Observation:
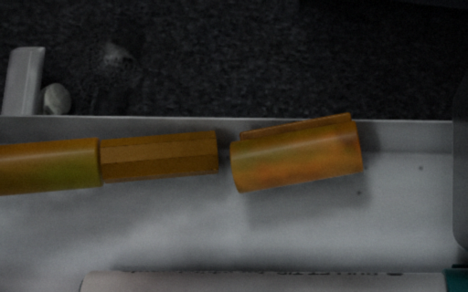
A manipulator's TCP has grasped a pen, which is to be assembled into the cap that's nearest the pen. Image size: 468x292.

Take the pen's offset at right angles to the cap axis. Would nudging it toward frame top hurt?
Yes
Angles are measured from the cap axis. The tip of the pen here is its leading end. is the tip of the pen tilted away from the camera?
yes
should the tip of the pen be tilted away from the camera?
no
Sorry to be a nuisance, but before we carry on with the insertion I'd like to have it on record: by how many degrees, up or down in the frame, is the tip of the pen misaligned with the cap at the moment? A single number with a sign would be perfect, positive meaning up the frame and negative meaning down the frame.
-4.4°
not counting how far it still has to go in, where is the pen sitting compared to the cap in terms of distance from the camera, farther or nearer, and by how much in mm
farther, 4.1 mm
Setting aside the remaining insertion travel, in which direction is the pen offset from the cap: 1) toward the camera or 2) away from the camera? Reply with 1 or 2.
2
